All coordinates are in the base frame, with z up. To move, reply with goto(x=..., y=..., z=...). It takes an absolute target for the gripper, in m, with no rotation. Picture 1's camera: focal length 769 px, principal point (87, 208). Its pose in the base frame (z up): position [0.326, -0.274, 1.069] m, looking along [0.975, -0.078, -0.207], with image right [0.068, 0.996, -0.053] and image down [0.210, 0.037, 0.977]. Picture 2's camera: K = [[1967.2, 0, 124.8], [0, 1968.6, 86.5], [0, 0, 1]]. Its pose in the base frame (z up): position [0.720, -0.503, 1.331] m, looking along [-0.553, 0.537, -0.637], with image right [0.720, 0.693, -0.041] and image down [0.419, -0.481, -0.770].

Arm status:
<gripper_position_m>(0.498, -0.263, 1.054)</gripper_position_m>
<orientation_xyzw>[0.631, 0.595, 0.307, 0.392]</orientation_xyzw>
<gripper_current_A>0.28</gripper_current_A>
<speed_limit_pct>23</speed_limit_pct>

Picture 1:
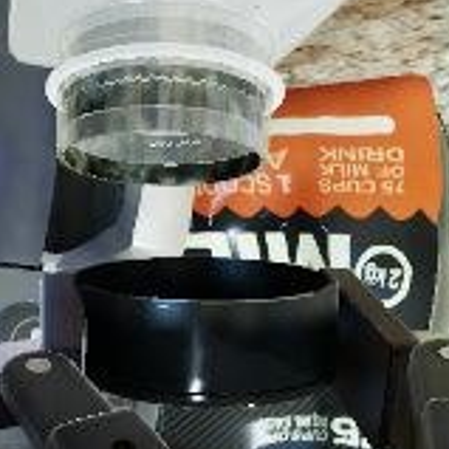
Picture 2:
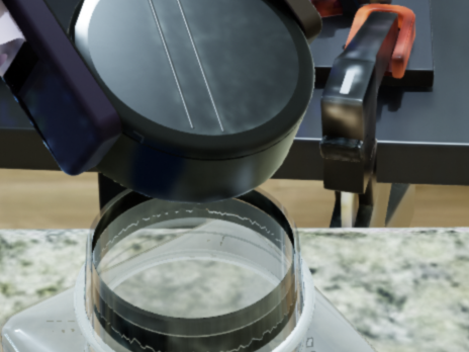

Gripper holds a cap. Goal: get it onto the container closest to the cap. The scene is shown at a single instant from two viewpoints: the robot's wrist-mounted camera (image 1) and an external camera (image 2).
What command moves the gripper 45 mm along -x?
goto(x=0.453, y=-0.263, z=1.054)
